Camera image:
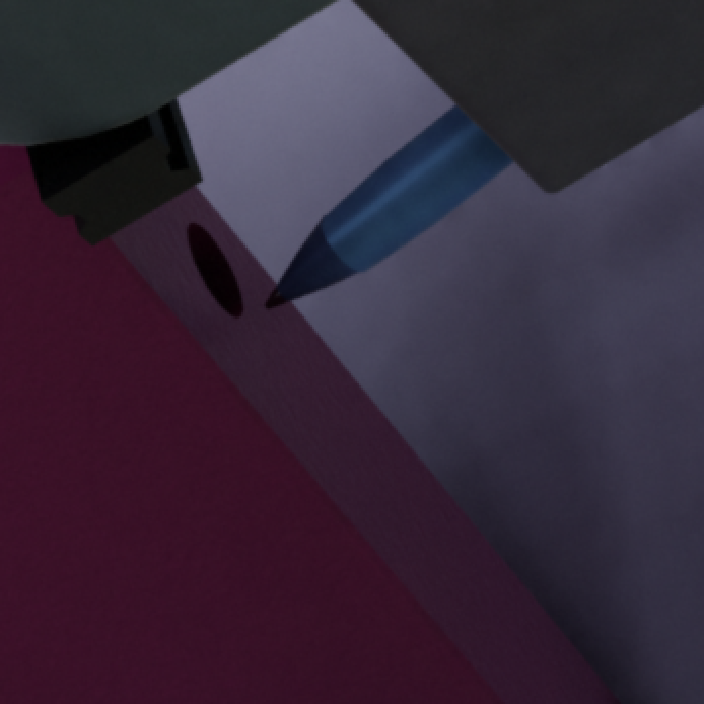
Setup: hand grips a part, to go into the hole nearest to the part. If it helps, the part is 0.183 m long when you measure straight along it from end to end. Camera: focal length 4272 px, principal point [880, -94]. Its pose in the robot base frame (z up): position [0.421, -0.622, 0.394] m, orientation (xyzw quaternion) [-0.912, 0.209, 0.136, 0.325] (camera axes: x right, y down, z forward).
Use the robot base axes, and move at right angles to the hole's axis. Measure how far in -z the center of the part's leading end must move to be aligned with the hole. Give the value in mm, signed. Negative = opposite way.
-3
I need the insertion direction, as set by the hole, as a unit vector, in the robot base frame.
[-1.00, 0.00, 0.00]
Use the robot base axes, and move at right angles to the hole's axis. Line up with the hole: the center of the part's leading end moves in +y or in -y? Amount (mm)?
4 mm +y
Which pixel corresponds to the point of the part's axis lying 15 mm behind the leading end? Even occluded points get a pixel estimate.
[397, 200]
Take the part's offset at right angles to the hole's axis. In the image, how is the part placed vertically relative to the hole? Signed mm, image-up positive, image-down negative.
-5 mm
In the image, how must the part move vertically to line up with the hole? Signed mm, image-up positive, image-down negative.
+5 mm
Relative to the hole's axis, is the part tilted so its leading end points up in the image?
no
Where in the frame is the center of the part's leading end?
[266, 306]
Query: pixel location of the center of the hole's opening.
[215, 270]
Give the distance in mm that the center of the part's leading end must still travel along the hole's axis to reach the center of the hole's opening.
3 mm
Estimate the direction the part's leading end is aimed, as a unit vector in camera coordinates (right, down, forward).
[-0.76, 0.61, 0.22]
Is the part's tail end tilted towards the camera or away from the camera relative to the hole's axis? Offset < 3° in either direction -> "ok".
towards
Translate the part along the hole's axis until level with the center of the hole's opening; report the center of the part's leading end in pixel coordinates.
[240, 320]
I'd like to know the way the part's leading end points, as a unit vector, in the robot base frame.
[-0.98, -0.06, -0.20]
